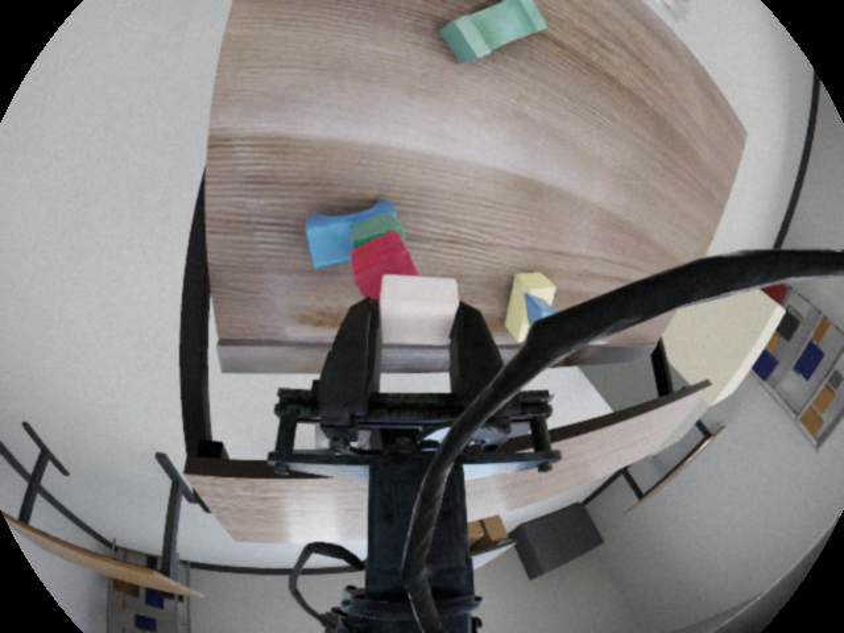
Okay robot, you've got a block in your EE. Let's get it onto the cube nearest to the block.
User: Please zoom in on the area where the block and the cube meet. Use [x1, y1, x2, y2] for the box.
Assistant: [320, 180, 520, 380]
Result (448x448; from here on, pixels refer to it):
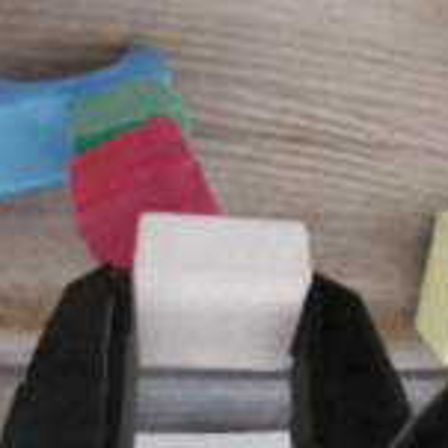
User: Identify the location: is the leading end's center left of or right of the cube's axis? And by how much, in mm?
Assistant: Right, 9.1 mm
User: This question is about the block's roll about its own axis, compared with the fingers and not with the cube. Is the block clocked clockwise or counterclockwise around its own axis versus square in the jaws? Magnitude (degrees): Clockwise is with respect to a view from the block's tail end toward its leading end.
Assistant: Clockwise, 1°
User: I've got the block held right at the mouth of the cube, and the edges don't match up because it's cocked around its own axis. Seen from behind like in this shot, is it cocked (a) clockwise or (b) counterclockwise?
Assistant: a
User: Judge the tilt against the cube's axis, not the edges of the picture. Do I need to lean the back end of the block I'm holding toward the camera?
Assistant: Yes.
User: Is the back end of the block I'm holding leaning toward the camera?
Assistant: No.
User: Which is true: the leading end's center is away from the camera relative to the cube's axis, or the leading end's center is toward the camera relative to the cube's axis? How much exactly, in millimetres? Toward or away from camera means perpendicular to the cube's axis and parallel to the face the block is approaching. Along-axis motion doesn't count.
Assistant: Toward, 2.0 mm
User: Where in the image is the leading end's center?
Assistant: (217, 265)
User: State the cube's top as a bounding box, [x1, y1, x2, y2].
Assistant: [68, 156, 242, 316]
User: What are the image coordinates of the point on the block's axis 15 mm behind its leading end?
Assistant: (216, 327)
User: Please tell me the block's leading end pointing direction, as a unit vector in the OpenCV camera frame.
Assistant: [0.00, -0.80, 0.60]
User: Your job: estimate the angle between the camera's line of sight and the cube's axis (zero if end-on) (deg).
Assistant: 31°
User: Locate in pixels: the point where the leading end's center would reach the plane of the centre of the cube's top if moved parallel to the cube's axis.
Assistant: (194, 217)
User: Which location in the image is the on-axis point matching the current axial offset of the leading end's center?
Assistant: (177, 290)
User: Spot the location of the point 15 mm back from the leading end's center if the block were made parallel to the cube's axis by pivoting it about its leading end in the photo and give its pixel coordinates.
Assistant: (237, 308)
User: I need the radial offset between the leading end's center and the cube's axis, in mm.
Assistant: 9.3 mm
